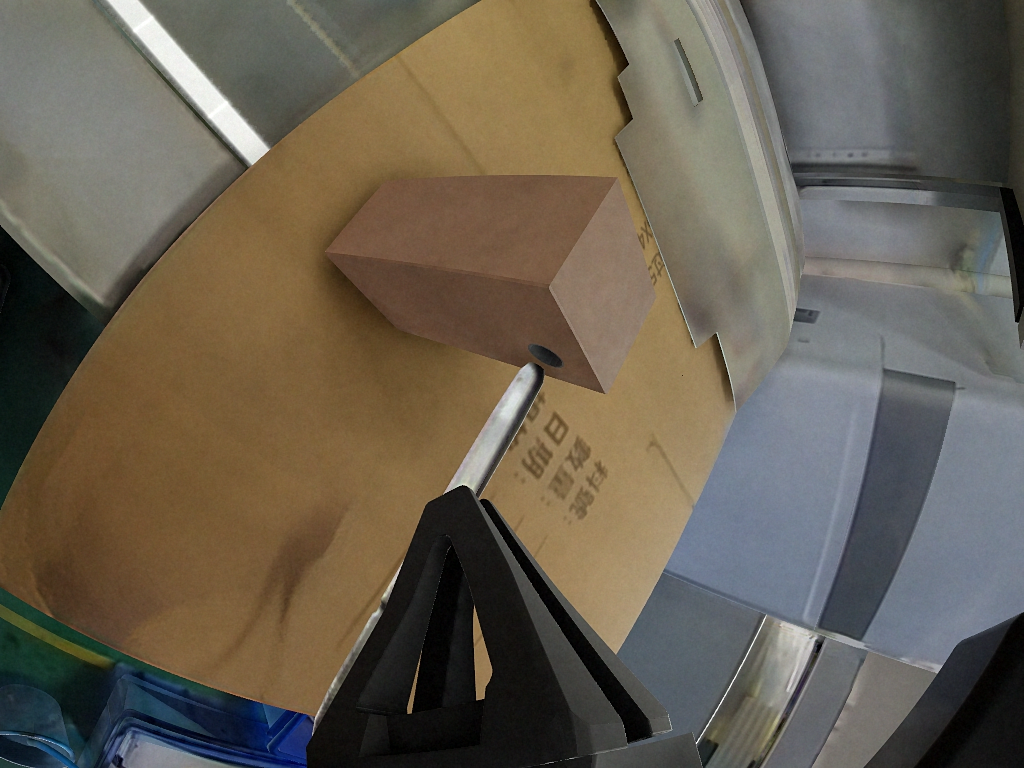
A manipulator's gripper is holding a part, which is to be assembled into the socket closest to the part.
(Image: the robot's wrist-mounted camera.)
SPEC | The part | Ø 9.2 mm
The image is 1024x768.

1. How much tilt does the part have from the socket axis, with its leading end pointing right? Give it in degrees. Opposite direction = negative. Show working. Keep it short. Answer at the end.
Leading end at [537, 366]
30 mm back along its center line: [488, 450]
If it were straight, that would be at [487, 450]
The difference has a component of 0.5 px right
At about 3.45 px/mm, that's 0.5 / 3.45 = 0.1 mm
Its back end leans asin(0.1 / 30) = 0° that way
Answer: 0
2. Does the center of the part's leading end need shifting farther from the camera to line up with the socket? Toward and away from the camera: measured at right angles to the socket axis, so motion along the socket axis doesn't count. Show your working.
Leading end at [537, 366], socket at [545, 356]
Gap along the axis ≈ 1.5 mm
Pushed straight in, it lands at [539, 362]
Its miss has a component of 8.7 px farther from the camera
Scale that way ≈ 1.17 px/mm
Offset = 8.7 / 1.17 = 7.4 mm
Answer: No
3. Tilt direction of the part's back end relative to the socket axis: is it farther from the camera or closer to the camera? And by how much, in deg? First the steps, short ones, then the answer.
Leading end at [537, 366]
30 mm back along its center line: [488, 450]
If it were straight, that would be at [487, 450]
The difference has a component of 0.4 px closer to the camera
At about 0.48 px/mm, that's 0.4 / 0.48 = 0.8 mm
Its back end leans asin(0.8 / 30) = 2° that way, so its leading end points farther from the camera
Answer: Closer, 2 deg
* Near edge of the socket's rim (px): [549, 350]
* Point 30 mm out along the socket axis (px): [493, 443]
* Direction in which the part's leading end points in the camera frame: [0.49, -0.82, 0.30]
